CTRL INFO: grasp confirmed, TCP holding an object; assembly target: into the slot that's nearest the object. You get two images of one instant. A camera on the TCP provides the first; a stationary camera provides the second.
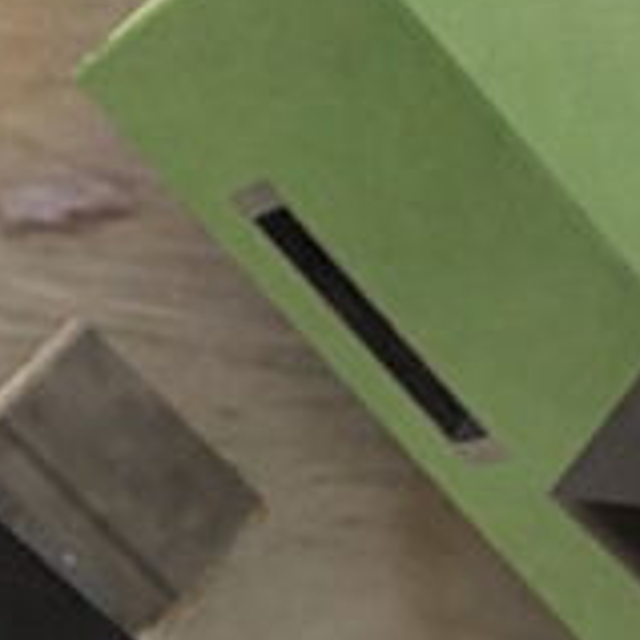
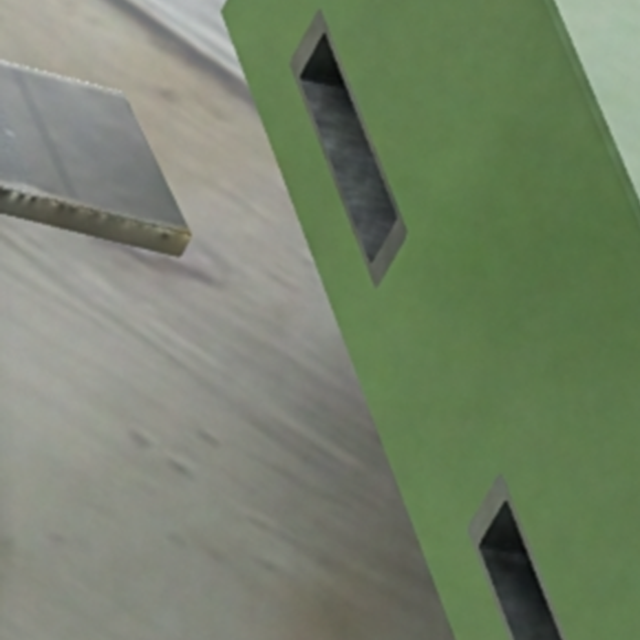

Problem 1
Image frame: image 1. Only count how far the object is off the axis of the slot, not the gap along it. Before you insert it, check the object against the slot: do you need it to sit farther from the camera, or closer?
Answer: Closer
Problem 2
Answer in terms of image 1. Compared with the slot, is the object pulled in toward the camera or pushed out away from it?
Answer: Pushed out
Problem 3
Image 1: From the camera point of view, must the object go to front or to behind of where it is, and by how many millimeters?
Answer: To front, 10.8 mm
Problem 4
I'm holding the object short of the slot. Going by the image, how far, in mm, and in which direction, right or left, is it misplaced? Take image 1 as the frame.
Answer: 8.9 mm, left
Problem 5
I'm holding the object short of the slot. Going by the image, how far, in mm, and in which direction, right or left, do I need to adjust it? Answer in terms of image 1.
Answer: 8.9 mm, right
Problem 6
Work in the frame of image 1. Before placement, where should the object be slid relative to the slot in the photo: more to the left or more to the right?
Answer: It should be slid more to the right.
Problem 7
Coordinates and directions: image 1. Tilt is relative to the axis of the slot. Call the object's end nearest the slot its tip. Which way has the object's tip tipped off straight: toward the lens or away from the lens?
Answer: Away from the lens, by 4°.
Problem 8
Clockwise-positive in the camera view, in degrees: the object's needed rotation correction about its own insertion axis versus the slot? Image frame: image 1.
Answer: 6°
